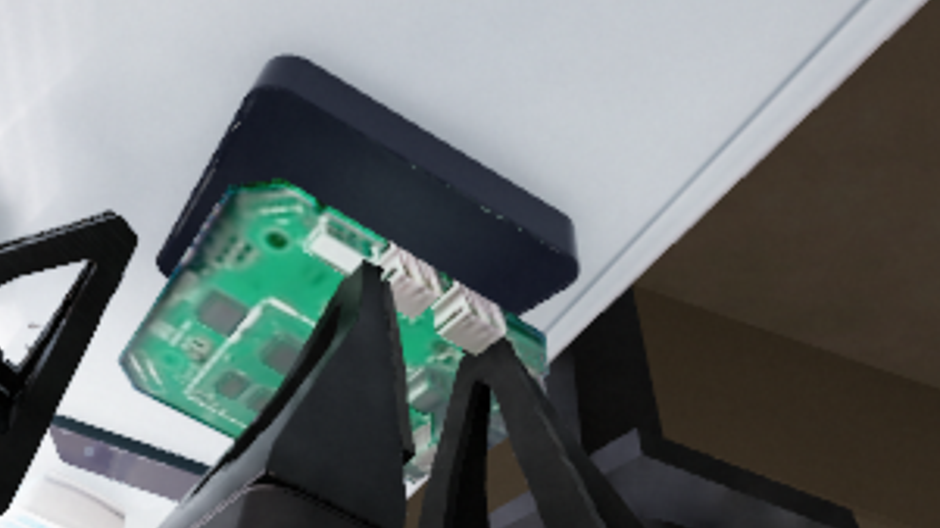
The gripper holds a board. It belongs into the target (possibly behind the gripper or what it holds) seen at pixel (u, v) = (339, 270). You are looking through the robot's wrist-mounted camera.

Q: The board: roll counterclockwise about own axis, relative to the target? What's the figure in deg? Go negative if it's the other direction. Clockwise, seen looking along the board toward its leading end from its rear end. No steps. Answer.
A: -1

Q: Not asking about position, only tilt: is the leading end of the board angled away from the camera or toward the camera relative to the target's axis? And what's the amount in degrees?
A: 11° away

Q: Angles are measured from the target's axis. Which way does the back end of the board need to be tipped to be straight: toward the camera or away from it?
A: The back end needs to be tipped away from the camera.

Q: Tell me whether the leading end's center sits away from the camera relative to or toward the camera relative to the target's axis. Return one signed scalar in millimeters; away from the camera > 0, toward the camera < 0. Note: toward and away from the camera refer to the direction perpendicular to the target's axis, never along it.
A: 7

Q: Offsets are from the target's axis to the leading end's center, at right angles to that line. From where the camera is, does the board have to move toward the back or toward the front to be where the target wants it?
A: front

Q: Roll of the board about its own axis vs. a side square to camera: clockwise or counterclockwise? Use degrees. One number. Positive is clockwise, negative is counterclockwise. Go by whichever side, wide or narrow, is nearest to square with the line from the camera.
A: 24

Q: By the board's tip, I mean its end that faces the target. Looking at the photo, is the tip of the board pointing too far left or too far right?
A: It's pointing too far left.

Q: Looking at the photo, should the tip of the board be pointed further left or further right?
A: It should be pointed further right.
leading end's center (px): [317, 362]
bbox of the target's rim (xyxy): [152, 77, 590, 393]
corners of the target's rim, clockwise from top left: [261, 77], [590, 270], [388, 393], [152, 270]
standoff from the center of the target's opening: 30 mm
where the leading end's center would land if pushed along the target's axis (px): [338, 283]
